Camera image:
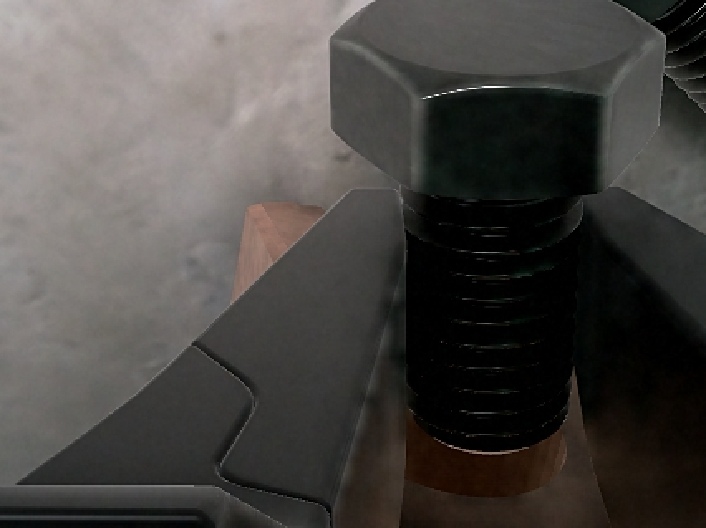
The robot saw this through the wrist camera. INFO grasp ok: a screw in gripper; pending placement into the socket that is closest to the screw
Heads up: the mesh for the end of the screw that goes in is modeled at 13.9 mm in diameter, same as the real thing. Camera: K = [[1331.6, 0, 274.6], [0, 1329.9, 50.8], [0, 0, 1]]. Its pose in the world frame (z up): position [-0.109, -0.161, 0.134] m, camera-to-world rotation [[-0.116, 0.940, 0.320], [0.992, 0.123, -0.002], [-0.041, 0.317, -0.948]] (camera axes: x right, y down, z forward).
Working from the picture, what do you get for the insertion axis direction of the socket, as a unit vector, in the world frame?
[1.00, -0.04, 0.00]
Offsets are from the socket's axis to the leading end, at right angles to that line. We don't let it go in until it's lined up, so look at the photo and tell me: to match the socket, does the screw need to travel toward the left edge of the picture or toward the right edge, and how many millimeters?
Toward the left edge, 3 mm
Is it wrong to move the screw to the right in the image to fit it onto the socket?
Yes
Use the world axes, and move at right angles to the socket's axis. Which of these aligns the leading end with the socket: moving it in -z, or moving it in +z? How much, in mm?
0 mm
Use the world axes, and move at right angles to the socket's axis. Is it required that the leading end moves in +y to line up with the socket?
no
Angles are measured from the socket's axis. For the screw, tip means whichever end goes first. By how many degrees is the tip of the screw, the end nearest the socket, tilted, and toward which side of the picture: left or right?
10° to the right
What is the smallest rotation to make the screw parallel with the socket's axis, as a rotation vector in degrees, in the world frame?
[0, -3, -11]
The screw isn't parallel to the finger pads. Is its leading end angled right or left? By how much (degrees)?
0°
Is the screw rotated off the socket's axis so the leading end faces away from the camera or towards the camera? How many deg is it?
6° away
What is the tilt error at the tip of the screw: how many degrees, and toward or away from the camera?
6° away from the camera
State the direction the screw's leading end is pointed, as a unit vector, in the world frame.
[0.99, 0.14, -0.06]
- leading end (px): (486, 408)
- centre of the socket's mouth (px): (449, 420)
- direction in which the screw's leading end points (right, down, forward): [0.03, 0.93, 0.37]
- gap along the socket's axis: 2 mm
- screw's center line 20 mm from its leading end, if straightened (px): (541, 188)
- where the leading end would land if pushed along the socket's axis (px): (482, 428)
